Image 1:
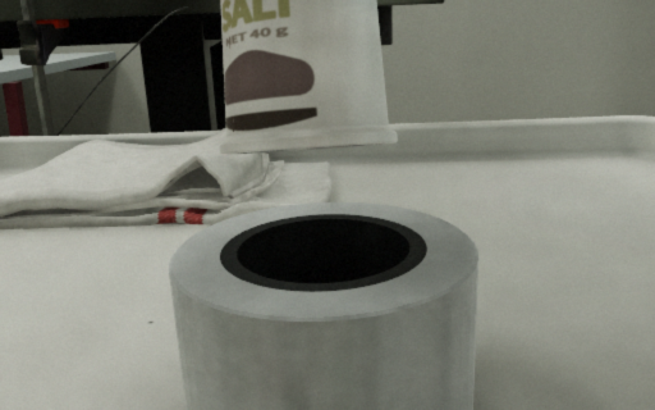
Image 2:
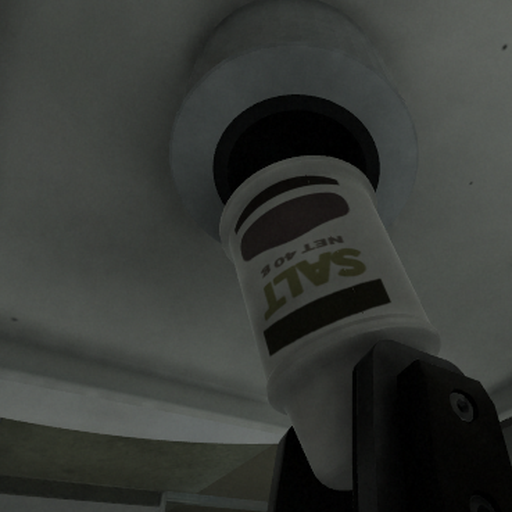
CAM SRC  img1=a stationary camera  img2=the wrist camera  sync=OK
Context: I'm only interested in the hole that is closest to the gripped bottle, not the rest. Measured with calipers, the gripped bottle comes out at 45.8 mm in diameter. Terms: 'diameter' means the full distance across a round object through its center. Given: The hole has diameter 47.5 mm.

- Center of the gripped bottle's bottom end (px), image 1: (309, 148)
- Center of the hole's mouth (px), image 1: (323, 247)
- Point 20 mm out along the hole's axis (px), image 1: (320, 177)
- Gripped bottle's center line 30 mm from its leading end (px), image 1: (300, 31)
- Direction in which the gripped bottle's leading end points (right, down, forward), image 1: [0.07, 0.99, 0.08]
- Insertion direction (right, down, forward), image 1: [0.04, 0.95, 0.30]
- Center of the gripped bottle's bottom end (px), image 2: (300, 223)
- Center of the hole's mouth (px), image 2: (298, 179)
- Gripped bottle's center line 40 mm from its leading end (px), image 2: (343, 340)
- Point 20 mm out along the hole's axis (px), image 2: (301, 215)
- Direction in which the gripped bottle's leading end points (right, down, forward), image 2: [-0.30, -0.77, 0.56]
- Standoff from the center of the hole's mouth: 28.3 mm
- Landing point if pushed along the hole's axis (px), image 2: (296, 170)
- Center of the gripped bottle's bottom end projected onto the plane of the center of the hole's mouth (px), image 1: (313, 250)
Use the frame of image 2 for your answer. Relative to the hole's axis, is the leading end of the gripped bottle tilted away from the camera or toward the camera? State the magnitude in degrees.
Toward, 6°
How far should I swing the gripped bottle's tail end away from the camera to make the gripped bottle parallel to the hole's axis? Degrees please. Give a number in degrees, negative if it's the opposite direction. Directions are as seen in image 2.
-6
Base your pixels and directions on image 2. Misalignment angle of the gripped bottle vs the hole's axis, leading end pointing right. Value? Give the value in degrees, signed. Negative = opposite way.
-12
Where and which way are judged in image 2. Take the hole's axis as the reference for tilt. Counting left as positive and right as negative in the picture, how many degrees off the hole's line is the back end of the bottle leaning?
-12°
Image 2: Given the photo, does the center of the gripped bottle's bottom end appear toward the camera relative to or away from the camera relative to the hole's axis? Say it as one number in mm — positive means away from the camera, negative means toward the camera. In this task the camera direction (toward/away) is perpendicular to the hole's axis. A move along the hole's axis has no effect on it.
-3.4
